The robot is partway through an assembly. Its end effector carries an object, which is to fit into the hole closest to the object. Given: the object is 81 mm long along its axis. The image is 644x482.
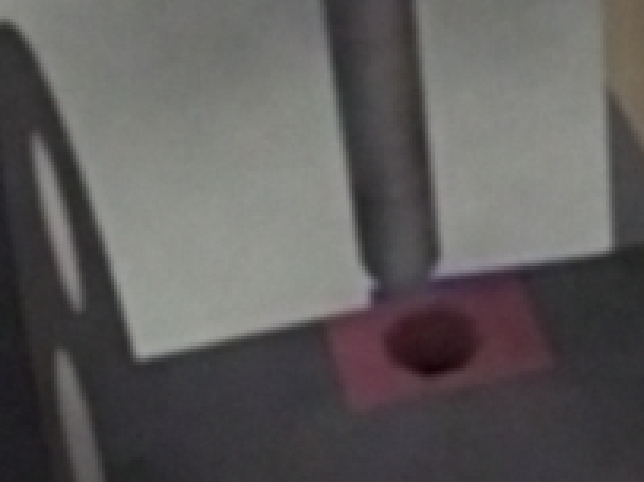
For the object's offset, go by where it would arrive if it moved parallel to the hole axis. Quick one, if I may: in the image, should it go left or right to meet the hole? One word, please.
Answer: right
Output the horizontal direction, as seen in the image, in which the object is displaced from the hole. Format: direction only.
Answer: left
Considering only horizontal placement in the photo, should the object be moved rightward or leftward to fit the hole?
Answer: It should be moved rightward.
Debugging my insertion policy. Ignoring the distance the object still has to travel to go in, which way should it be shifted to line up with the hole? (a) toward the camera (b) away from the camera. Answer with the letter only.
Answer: b
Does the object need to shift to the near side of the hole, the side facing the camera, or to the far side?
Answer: far
